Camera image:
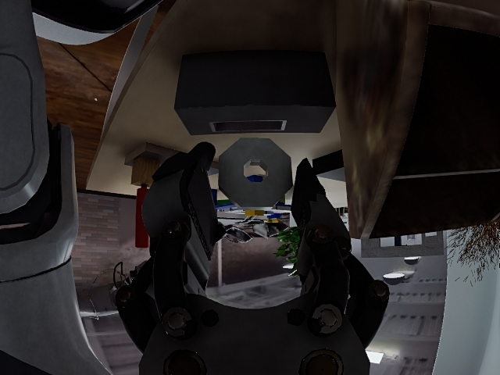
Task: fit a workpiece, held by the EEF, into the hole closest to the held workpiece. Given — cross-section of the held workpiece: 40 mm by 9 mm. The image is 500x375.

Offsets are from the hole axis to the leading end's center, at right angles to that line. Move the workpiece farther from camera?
Yes
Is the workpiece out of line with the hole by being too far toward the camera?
Yes
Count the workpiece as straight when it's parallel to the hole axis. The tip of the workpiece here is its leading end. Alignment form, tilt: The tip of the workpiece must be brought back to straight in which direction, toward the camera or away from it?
The tip must be brought back 5.2° toward the camera.
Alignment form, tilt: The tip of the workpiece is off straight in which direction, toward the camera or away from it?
The tip is off straight by 5.2° away from the camera.
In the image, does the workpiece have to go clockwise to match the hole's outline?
No.
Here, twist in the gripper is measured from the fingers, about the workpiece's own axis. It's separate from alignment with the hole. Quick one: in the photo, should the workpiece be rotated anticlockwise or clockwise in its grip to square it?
It should be rotated anticlockwise in its grip.
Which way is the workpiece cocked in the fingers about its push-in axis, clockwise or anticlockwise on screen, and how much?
clockwise, 6.3°
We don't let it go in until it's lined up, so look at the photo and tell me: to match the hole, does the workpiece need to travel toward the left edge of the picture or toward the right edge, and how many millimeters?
Toward the left edge, 3.8 mm
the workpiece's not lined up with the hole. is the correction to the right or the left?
to the left
